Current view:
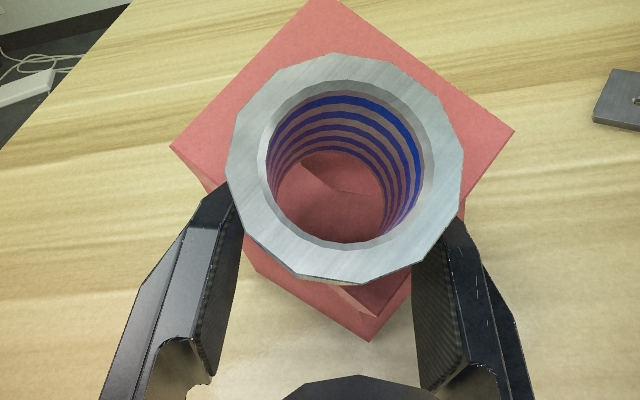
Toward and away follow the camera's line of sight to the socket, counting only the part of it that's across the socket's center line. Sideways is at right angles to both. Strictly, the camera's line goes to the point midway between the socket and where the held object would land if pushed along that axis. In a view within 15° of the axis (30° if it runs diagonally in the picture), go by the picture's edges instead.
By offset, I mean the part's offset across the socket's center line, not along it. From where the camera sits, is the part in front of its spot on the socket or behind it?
in front
